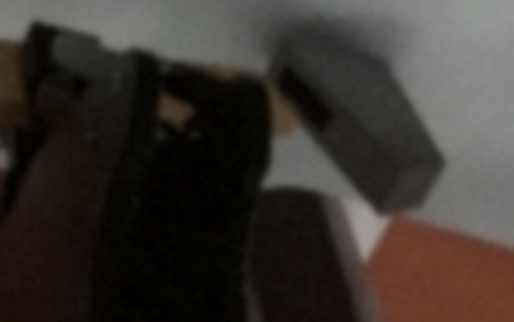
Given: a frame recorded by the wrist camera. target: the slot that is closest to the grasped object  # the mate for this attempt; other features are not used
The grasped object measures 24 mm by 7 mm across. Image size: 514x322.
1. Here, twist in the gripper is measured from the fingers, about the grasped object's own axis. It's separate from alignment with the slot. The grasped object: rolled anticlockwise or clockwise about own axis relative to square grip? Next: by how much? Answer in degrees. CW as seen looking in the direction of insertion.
0°
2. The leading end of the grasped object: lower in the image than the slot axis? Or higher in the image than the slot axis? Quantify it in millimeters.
lower, 1 mm
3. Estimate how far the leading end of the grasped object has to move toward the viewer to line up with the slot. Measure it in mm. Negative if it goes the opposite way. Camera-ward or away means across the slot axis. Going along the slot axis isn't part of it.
-7
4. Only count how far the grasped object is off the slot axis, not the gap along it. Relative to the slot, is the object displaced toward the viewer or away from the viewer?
Toward the viewer
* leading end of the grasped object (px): [272, 102]
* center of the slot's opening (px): [303, 97]
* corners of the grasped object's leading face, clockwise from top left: [257, 68], [300, 119], [289, 138], [247, 86]
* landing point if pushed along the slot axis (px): [320, 99]
